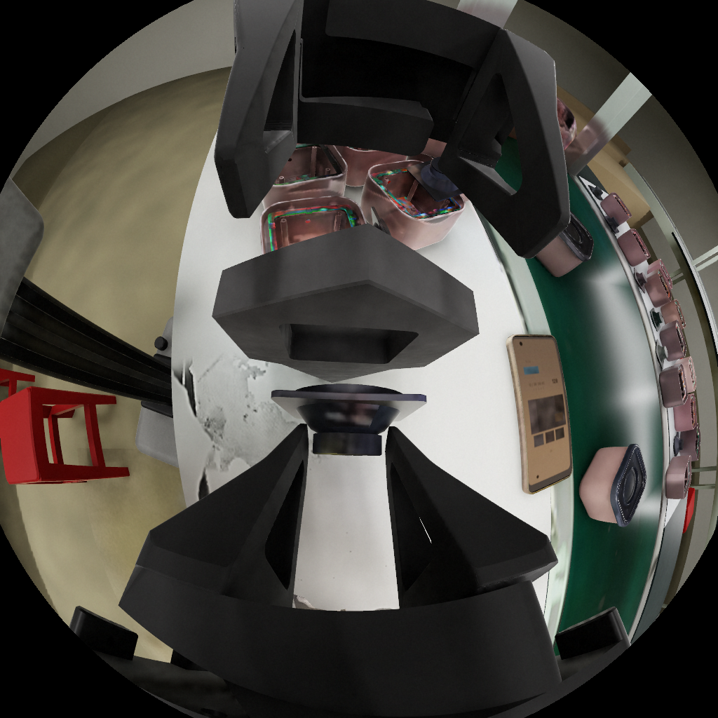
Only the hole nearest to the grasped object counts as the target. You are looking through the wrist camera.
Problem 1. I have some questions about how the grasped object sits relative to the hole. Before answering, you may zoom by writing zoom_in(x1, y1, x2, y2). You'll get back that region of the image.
zoom_in(240, 240, 510, 510)
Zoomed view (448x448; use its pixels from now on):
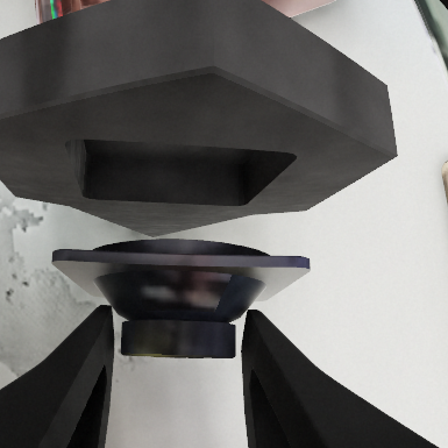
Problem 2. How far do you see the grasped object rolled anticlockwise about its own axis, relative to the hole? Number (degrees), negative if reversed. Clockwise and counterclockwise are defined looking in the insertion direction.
6
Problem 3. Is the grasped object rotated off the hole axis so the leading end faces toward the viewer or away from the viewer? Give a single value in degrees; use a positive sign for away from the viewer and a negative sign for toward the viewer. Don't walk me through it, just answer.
6
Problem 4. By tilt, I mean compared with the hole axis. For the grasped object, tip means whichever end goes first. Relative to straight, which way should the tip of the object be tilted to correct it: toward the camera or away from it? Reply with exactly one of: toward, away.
toward
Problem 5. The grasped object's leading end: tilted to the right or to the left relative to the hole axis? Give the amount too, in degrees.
right, 1°
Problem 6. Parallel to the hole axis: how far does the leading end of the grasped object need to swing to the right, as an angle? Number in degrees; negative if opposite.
-1
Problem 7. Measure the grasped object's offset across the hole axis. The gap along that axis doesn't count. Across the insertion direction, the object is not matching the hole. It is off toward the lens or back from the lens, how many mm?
Toward the lens, 5 mm.
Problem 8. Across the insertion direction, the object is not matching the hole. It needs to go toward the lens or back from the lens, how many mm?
Back from the lens, 5 mm.
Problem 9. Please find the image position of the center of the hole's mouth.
[173, 179]
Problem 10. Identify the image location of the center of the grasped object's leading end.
[180, 259]
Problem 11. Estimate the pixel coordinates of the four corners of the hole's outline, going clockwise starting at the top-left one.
[62, 138], [302, 153], [243, 206], [83, 198]
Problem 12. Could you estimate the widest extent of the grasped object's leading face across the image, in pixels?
187 px
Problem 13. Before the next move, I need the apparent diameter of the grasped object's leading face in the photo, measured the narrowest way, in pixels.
42 px
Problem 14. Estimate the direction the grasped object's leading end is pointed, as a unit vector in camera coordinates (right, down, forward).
[0.02, -0.94, 0.35]
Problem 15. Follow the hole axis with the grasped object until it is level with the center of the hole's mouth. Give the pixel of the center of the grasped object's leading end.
[182, 174]
